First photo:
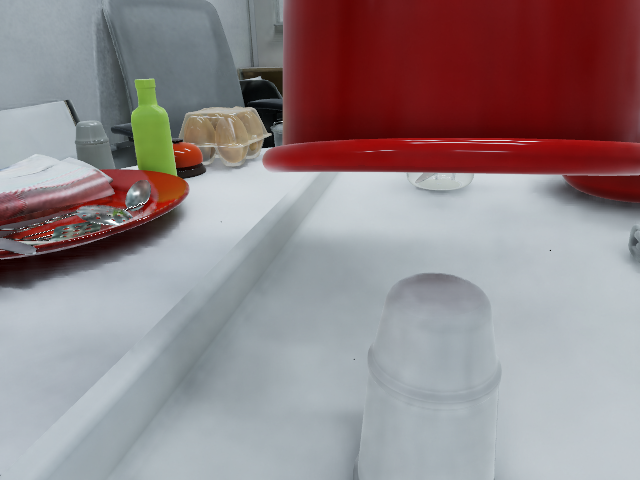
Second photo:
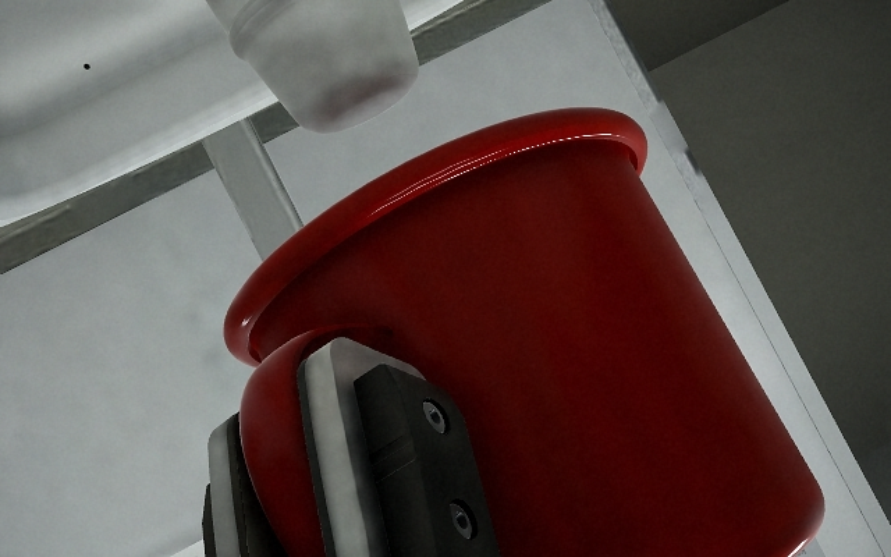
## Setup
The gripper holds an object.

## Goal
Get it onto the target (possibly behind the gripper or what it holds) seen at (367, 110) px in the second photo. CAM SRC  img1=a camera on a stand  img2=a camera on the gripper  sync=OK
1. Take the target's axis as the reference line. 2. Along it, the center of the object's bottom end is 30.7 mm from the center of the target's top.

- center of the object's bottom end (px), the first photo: (443, 173)
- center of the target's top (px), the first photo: (438, 287)
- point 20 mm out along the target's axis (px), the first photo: (442, 217)
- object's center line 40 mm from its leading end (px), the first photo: (451, 7)
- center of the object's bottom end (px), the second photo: (434, 240)
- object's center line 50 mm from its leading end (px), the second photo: (551, 464)
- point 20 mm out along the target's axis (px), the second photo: (411, 195)
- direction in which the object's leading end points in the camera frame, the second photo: [-0.44, -0.85, 0.27]
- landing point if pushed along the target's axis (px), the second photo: (364, 106)
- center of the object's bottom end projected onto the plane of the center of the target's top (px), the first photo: (436, 282)
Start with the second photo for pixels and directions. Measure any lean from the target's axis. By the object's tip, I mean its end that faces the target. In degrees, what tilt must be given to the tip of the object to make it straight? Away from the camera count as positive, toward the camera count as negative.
-13°
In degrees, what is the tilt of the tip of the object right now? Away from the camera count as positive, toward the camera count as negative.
+13°
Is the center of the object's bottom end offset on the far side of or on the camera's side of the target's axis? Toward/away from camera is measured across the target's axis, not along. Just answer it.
camera's side
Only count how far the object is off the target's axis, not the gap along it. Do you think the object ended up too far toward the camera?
Yes
